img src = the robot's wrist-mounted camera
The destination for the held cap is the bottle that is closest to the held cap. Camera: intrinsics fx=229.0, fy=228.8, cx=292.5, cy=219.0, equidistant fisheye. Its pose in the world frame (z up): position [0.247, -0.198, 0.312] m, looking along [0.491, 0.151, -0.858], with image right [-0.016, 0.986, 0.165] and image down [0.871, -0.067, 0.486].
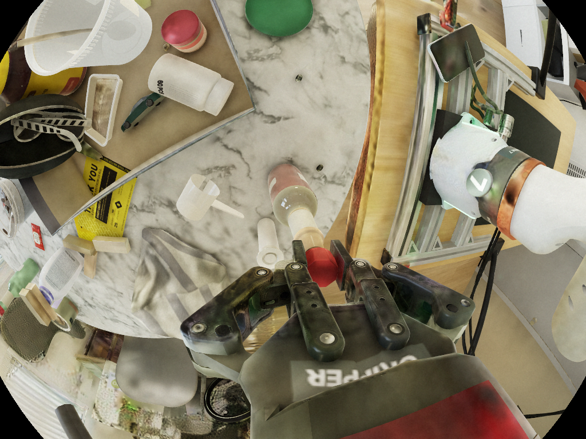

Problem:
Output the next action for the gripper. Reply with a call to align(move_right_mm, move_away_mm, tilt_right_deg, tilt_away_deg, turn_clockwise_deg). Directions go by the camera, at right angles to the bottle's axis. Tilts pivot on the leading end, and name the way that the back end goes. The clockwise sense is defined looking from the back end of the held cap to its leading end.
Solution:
align(-0.2, 8.3, 3, 6, 0)
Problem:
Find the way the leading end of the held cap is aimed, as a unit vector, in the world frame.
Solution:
[0.07, 0.09, -0.99]
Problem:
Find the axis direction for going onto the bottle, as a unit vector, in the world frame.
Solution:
[0.00, 0.00, -1.00]
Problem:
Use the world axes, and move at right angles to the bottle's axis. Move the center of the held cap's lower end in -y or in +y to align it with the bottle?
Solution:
+y
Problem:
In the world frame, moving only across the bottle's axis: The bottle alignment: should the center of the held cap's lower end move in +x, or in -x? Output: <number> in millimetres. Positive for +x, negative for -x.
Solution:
7.9
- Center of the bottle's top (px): (314, 255)
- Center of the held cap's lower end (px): (317, 261)
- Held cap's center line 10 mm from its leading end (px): (319, 270)
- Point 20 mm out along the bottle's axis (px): (321, 272)
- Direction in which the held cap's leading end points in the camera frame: [-0.08, -0.43, 0.90]
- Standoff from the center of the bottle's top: 16.5 mm
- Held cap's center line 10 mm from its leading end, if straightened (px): (320, 270)
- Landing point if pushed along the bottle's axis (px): (311, 247)
